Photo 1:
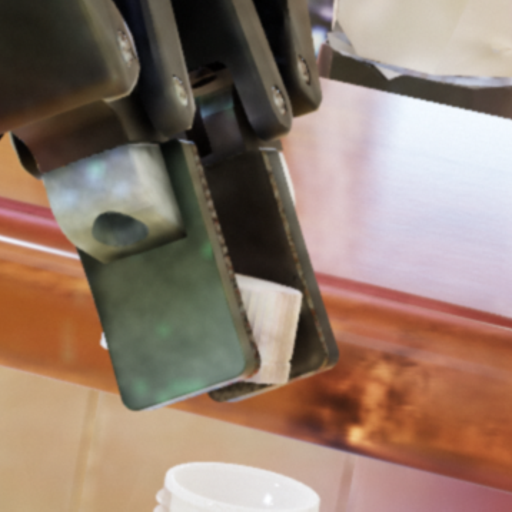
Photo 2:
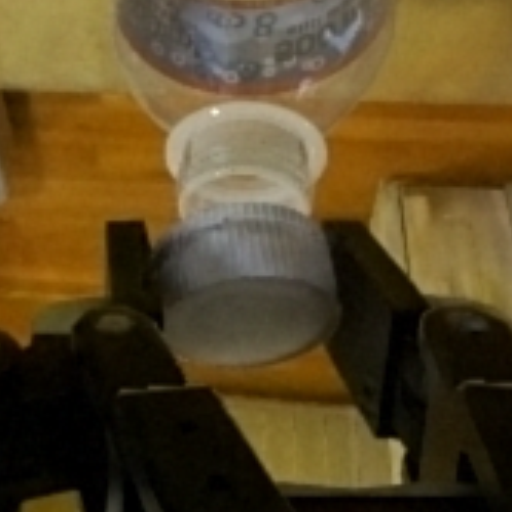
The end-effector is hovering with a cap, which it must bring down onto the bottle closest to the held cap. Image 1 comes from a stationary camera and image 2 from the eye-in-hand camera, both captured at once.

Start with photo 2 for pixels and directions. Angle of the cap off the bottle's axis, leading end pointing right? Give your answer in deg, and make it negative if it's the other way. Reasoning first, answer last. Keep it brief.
Leading end at (236, 254)
10 mm back along its center line: (244, 303)
If it were straight, that would be at (235, 303)
The difference has a component of 9.8 px right
At about 6.13 px/mm, that's 9.8 / 6.13 = 1.6 mm
Its back end leans asin(1.6 / 10) = 9° that way, so its leading end points left
Answer: -9
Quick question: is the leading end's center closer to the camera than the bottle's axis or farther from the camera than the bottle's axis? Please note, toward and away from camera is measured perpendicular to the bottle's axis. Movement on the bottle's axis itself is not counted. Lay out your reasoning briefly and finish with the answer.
Photo 2: leading end at (236, 254), bottle at (243, 211)
Photo 1: leading end at (193, 364), bottle at (243, 486)
Let g be the gap along the axis, d the offset away from photo 2's camera, and s the offset to the right in photo 2
s ≈ -1.0 mm
In photo 2 it looks 7.6 mm out along the axis: 0.8 g + 0.6 d = 7.6
In photo 1 it looks -11.2 mm across the axis (right is positive): 0.98 d + 0.2 s = -11.2
Solving: g = 17.9 mm, d = -11.2 mm
Answer: Closer
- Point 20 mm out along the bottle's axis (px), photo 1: (265, 367)
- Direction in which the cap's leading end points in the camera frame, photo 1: [-0.20, 0.98, 0.06]
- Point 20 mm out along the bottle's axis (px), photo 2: (241, 298)
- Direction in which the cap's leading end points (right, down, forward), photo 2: [0.00, -0.75, 0.66]
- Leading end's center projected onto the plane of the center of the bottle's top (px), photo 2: (239, 174)
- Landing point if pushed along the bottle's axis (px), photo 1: (174, 471)
